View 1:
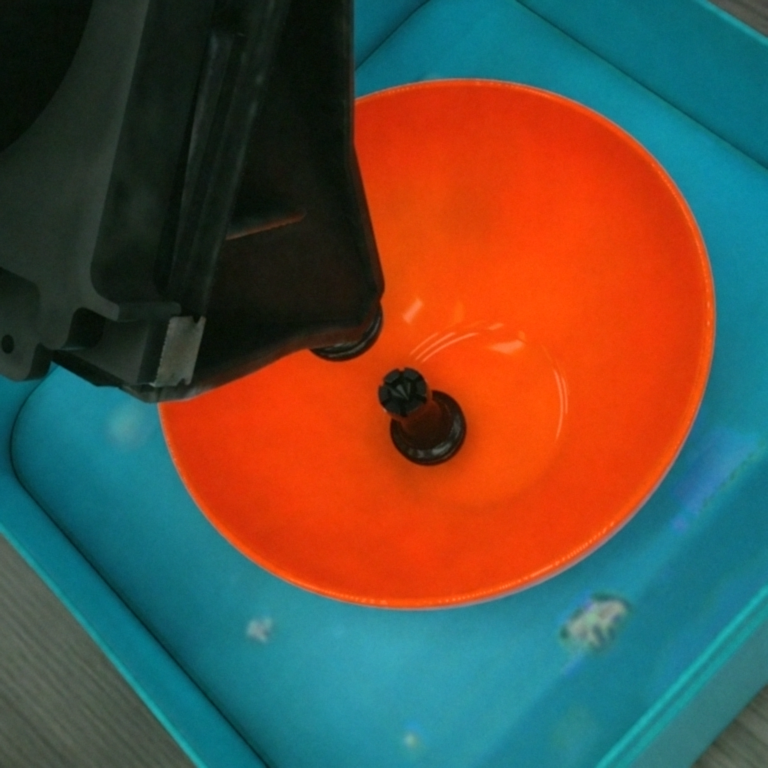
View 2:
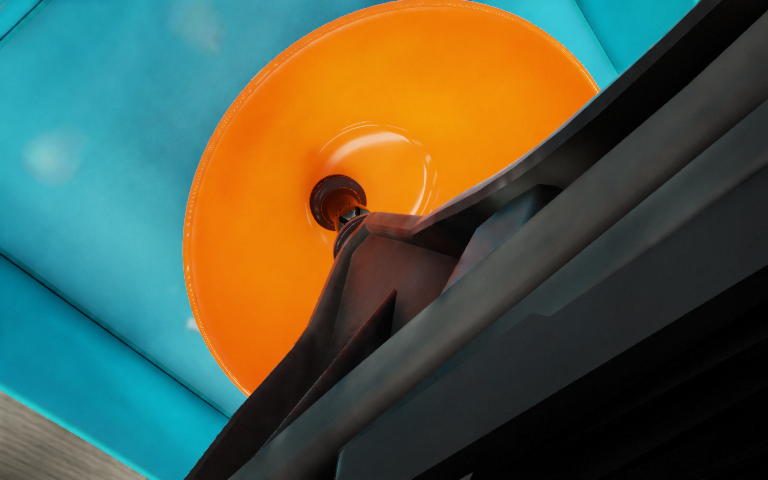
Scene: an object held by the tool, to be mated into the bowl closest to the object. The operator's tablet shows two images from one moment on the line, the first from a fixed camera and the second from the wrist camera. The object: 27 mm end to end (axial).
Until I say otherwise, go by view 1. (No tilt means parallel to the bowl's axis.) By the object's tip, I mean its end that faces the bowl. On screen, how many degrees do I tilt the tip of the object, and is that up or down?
4°, up
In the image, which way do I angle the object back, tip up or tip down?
Tip up
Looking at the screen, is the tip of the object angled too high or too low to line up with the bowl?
Too low
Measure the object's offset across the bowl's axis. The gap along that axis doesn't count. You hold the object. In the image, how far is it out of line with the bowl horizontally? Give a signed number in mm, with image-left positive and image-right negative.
+15.7 mm
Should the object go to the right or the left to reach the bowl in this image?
The right
